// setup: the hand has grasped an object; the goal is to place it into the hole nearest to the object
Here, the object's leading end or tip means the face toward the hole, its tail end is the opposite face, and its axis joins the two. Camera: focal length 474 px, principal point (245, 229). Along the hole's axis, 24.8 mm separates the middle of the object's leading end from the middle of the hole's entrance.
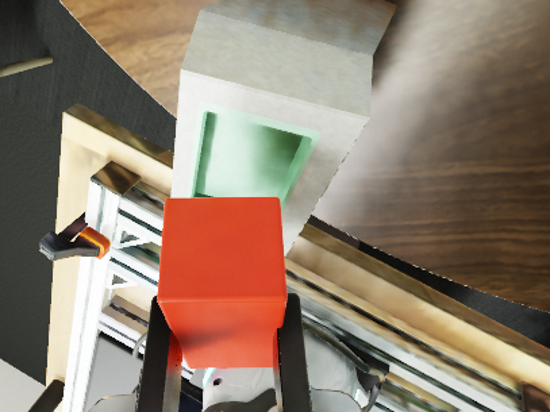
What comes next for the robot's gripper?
Swing the object's tail end 9.6 degrees to the left and 2.1 degrees away from the viewer, pivoting on its leading end. Turn it 11.1 degrees clockwise, as seen from its tail end. Then guide it straight in.

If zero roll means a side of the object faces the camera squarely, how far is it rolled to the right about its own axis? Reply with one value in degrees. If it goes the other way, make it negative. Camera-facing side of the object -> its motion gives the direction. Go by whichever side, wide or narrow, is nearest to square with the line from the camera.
-2.9

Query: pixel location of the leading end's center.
(227, 250)

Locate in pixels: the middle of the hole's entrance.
(240, 184)

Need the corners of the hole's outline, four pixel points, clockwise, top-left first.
(203, 110), (313, 137), (266, 236), (187, 218)

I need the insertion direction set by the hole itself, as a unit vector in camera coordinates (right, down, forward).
[0.16, -0.86, 0.49]

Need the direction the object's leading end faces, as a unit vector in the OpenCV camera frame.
[-0.01, -0.86, 0.51]

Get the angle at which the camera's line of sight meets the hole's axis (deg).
55.7 degrees

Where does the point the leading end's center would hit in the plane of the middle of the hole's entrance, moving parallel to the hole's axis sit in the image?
(240, 184)

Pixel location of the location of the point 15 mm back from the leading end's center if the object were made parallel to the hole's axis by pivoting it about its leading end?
(218, 295)

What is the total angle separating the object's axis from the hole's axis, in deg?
9.8 degrees
